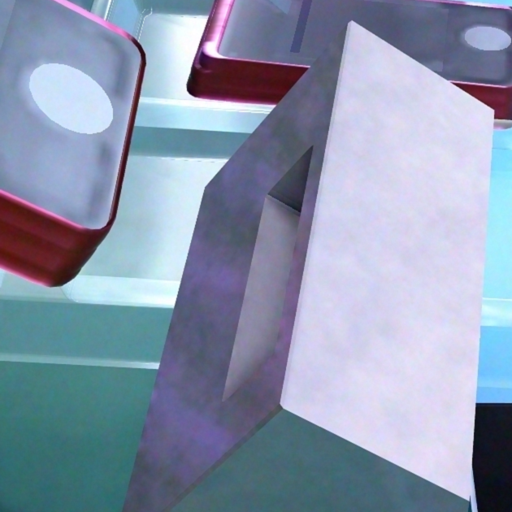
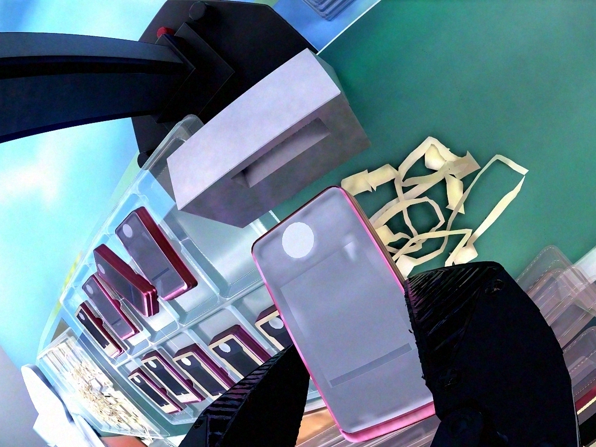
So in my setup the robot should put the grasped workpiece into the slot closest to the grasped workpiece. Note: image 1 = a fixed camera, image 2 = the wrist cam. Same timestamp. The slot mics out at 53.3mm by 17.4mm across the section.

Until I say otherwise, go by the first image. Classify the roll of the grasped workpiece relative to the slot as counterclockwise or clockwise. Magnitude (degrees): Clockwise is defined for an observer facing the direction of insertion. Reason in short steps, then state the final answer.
Across its leading end, its midline runs from [91, 194] to [134, 136]
Matched to the slot, that would run from [92, 193] to [134, 137]
So it's rolled about 2° counterclockwise
=> 2 degrees counterclockwise
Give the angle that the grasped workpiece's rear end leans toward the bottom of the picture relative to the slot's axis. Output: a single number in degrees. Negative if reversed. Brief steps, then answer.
Leading end at [112, 166]
10 mm back along its center line: [60, 141]
If it were straight, that would be at [61, 138]
The difference has a component of 3.2 px toward the bottom of the picture
At about 5.78 px/mm, that's 3.2 / 5.78 = 0.6 mm
Its rear end leans asin(0.6 / 10) = 3° that way, so its leading end points toward the top of the picture
=> 3
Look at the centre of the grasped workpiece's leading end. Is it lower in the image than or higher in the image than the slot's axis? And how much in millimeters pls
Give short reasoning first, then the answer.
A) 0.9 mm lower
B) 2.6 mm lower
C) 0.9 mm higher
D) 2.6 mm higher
Leading end at [112, 166], slot at [269, 267]
Gap along the axis ≈ 32.2 mm
Pushed straight in, it lands at [268, 250]
Its miss has a component of 14.3 px toward the top of the picture
Scale that way ≈ 5.49 px/mm
Offset = 14.3 / 5.49 = 2.6 mm
=> D
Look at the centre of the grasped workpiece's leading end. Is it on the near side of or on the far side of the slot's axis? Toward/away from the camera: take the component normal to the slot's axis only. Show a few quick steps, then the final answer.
The first image: leading end at [112, 166], slot at [269, 267]
The second image: leading end at [297, 217], slot at [280, 155]
Let g be the gap along the axis, d the offset away from the first image's camera, and s the offset downward in the first image
s ≈ -2.6 mm
In the first image it looks 32.6 mm out along the axis: 0.96 g + 0.29 d = 32.6
In the second image it looks -5.3 mm across the axis (right is positive): -0.5 d + 0.86 s = -5.3
Solving: g = 32.1 mm, d = 6.1 mm
=> Far side
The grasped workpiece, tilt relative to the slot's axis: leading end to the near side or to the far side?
Far side
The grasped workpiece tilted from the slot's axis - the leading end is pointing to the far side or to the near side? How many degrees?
2 degrees to the far side
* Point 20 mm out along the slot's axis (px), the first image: [173, 215]
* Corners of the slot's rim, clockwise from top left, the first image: [314, 142], [274, 354], [220, 404], [265, 194]
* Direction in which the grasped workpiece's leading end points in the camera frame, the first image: [0.82, 0.39, 0.42]
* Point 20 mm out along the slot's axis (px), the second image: [296, 187]
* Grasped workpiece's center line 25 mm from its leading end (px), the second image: [323, 264]
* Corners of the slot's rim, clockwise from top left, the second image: [229, 179], [318, 116], [331, 132], [249, 188]
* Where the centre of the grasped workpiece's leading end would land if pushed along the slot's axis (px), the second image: [273, 163]
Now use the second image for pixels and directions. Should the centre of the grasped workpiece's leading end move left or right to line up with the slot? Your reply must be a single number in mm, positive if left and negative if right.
-5.2
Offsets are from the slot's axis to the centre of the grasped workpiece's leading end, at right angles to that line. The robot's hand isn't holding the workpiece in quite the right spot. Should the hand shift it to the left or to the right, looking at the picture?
It should shift it to the right.
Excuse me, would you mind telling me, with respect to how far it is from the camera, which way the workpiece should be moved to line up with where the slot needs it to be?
Nearer the camera
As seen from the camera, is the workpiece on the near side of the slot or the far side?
far
